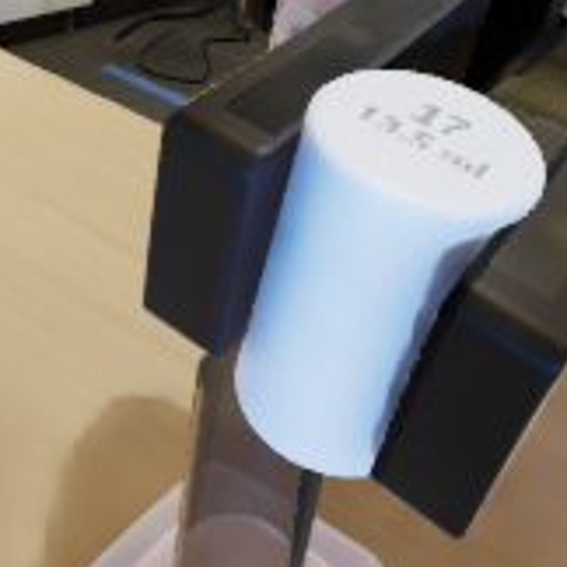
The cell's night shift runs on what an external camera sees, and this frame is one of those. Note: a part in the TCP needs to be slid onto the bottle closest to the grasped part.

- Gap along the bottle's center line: 2.0 mm
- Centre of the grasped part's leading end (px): [333, 390]
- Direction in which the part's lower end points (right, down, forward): [-0.19, 0.76, 0.62]
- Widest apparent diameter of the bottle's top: 148 px
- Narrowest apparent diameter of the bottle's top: 96 px
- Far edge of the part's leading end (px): [346, 320]
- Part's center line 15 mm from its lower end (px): [379, 265]
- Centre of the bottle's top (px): [270, 377]
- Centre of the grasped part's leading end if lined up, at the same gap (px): [273, 359]
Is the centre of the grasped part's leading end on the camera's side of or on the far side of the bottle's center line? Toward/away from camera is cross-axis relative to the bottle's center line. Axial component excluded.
Camera's side
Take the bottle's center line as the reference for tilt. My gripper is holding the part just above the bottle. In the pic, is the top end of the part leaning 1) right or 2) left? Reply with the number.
1
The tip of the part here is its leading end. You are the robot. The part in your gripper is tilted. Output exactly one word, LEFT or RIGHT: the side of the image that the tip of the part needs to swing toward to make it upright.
RIGHT
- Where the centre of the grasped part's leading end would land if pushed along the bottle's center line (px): [329, 408]
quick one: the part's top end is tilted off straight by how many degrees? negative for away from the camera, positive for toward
+9°
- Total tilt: 10 degrees
